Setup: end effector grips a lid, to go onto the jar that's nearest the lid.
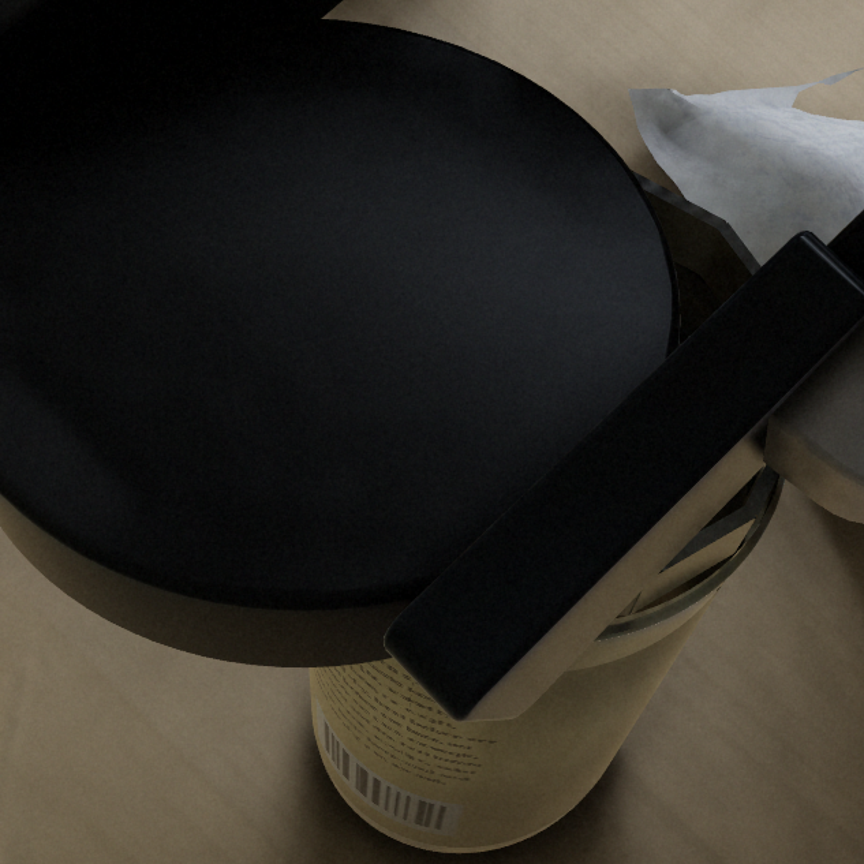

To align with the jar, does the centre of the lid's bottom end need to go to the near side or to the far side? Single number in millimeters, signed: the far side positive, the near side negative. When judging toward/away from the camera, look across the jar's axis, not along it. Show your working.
Bottom at (339, 355), jar at (568, 351)
Gap along the axis ≈ 4.8 mm
Pushed straight on, it lands at (339, 384)
Its miss has a component of 61.3 px to the near side
Scale that way ≈ 10.21 px/mm
Offset = 61.3 / 10.21 = 6.0 mm
Final answer: 6.0
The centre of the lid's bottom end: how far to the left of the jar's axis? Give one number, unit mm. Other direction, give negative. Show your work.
Bottom at (339, 355), jar at (568, 351)
Gap along the axis ≈ 4.8 mm
Pushed straight on, it lands at (339, 384)
Its miss has a component of 222.1 px left
Scale that way ≈ 12.34 px/mm
Offset = 222.1 / 12.34 = 18.0 mm
Final answer: 18.0
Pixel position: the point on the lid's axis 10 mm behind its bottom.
(338, 286)
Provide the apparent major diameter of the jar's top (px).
506 px
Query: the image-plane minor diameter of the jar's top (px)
421 px
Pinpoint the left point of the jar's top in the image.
(300, 316)
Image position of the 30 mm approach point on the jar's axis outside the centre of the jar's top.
(627, 133)
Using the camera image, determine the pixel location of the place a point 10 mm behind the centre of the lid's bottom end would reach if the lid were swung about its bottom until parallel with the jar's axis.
(339, 285)
